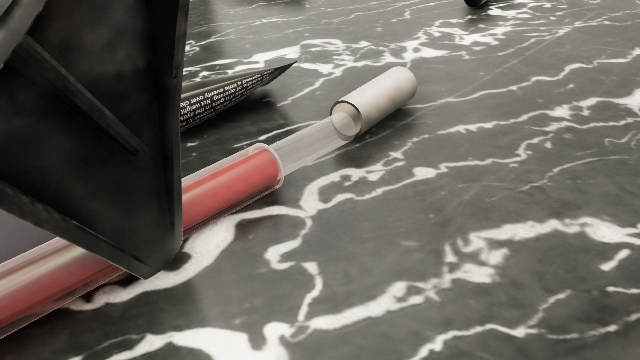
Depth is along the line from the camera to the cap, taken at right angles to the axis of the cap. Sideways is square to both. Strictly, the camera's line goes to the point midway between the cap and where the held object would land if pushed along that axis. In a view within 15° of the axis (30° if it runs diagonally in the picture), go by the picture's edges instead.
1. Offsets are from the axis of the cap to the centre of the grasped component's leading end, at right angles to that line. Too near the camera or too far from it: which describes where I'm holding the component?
Too far from it.

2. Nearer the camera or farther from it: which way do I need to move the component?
Nearer the camera.

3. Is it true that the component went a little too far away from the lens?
Yes

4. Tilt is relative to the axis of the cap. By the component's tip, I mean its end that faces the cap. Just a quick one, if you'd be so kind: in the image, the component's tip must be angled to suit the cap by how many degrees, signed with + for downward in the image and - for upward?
-5°

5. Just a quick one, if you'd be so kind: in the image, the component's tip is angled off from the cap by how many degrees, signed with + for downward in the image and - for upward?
+5°

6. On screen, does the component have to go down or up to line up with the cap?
Up

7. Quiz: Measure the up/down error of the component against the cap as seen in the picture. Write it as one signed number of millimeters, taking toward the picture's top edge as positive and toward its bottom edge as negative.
-1.7 mm

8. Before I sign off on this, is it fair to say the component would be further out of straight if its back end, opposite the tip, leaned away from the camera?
Yes

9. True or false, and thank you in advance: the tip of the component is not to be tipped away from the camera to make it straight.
False
